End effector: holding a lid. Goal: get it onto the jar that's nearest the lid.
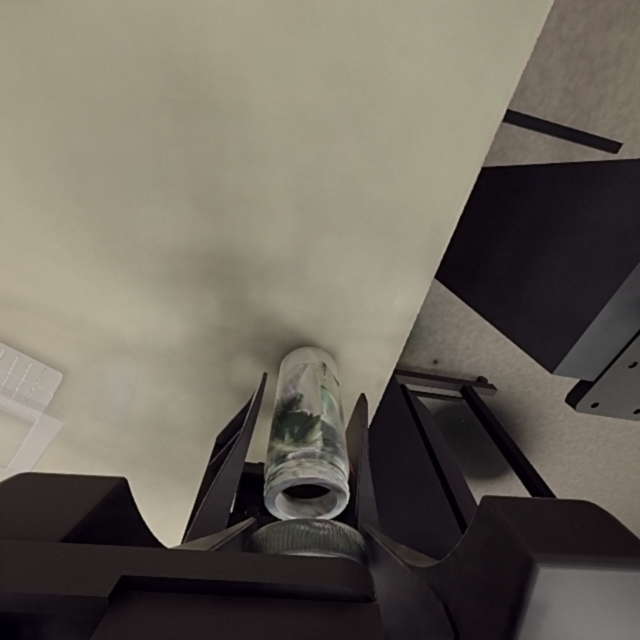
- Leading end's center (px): (306, 547)
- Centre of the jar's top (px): (306, 502)
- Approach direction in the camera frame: [-0.03, -0.47, 0.88]
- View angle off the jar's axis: 63 degrees
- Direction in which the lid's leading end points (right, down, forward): [-0.02, -0.49, 0.87]
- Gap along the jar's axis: 23 mm
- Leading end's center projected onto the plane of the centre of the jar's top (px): (307, 492)
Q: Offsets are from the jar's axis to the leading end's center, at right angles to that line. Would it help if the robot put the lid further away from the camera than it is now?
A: Yes
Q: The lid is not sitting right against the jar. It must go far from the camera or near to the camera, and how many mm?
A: Far from the camera, by 9 mm.
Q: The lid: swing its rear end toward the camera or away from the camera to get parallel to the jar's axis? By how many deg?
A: Toward, 1 degree
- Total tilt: 1 degree
